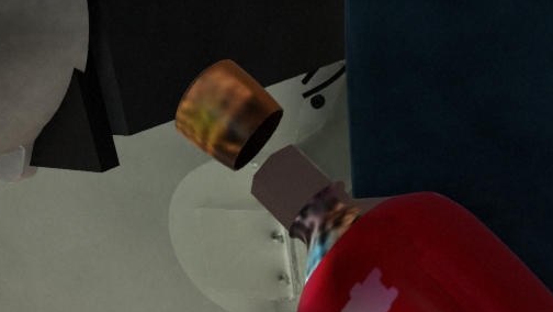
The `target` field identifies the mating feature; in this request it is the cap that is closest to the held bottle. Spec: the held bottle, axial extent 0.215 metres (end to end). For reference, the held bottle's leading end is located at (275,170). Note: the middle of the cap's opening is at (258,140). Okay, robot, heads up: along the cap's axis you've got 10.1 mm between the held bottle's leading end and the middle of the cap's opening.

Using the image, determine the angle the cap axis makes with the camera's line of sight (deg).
77.9 deg
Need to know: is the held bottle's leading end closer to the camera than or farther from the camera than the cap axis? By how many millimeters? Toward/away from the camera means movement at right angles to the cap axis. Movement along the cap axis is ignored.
farther, 8.9 mm
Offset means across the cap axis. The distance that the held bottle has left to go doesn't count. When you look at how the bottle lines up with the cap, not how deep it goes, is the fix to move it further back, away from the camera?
No
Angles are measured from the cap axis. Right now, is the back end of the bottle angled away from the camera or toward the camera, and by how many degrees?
Toward the camera, 16.9 degrees
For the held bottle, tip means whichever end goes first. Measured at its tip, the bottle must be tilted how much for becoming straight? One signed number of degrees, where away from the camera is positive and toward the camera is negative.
-16.9°
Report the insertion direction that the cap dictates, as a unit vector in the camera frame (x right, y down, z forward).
[-0.77, -0.63, -0.05]
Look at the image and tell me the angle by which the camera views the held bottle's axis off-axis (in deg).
65.1 deg
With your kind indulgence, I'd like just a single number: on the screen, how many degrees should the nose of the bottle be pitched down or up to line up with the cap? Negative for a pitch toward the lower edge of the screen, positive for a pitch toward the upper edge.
-4.4°
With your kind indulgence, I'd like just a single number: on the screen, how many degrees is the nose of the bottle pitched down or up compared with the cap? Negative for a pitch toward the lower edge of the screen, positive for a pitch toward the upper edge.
+4.4°
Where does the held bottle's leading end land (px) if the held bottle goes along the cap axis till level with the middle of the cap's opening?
(254,153)
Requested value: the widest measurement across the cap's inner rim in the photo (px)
75 px
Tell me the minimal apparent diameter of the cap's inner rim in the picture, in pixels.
16 px
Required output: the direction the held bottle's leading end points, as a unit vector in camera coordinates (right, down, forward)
[-0.69, -0.68, 0.24]
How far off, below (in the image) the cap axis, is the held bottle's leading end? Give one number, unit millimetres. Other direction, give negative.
4.6
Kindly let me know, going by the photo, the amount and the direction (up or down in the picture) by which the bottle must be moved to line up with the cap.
Up, 4.6 mm
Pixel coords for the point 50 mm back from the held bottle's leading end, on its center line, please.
(372,264)
